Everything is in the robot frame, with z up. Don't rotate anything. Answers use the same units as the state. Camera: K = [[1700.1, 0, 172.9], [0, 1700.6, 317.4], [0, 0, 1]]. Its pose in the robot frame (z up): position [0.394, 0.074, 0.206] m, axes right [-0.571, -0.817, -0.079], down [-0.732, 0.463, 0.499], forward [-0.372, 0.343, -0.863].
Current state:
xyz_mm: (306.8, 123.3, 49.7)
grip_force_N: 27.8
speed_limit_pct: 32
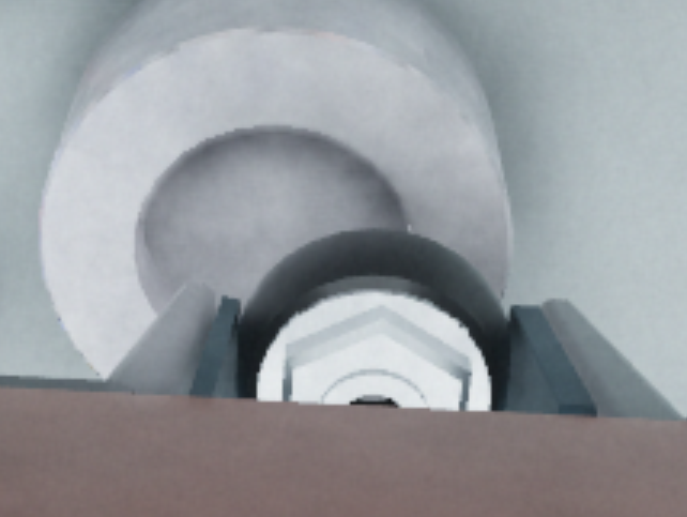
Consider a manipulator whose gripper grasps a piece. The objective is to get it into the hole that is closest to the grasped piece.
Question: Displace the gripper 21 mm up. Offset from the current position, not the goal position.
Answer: (0.0, 0.0, 21.0)

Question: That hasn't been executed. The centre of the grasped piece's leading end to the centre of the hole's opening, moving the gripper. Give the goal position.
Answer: (316.8, 130.2, 35.4)
